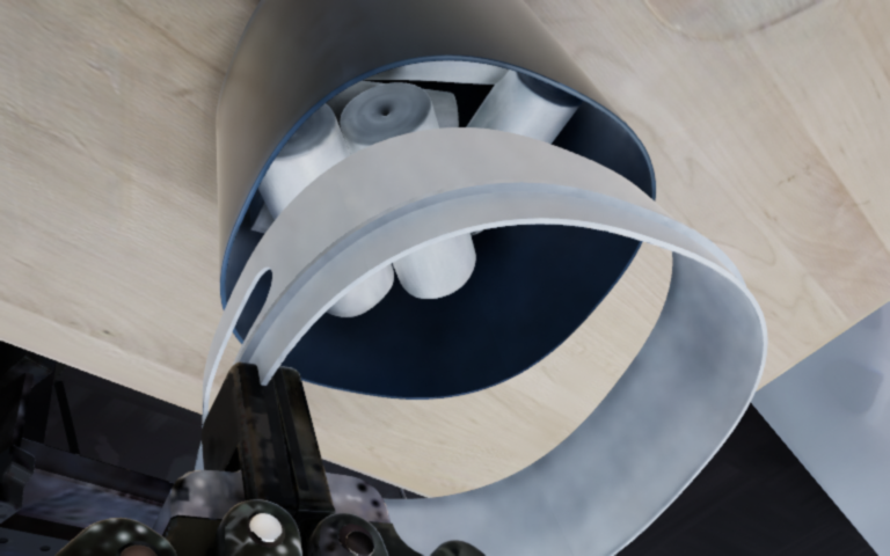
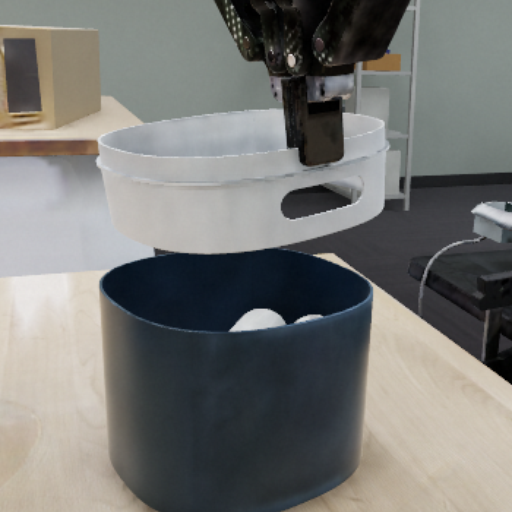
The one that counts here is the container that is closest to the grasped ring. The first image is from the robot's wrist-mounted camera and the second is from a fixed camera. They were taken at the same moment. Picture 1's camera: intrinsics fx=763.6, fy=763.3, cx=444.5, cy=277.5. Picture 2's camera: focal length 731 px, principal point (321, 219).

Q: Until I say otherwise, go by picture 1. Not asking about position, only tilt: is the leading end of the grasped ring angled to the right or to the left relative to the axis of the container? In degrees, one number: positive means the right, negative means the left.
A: -4

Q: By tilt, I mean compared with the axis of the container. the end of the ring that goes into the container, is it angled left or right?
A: left

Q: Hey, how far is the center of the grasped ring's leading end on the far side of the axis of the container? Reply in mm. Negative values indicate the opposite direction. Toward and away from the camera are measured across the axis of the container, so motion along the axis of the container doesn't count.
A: -6.2

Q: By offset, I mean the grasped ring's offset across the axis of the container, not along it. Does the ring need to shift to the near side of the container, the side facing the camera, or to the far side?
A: far

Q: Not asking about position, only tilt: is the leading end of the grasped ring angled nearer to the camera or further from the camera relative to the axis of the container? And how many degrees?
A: 4° further

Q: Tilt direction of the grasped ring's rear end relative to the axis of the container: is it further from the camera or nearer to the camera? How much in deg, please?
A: 4° nearer

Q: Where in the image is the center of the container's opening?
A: (444, 258)

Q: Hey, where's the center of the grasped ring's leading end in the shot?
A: (451, 347)

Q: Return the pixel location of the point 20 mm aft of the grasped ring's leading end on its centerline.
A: (475, 398)

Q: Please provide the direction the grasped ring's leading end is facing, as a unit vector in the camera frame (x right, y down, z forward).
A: [-0.30, -0.59, 0.75]

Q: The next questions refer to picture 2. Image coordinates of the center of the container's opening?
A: (237, 283)

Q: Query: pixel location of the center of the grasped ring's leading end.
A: (247, 210)

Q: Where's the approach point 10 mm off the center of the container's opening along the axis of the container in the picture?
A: (237, 264)

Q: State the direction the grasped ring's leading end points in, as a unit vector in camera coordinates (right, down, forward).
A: [0.05, 0.96, 0.28]

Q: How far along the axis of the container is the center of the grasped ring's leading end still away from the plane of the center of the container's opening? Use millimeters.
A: 41.0 mm

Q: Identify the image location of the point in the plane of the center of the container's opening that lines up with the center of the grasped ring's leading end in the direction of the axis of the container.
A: (247, 287)

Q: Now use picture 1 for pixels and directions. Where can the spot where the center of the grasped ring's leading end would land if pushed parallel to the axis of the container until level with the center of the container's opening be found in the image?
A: (418, 253)
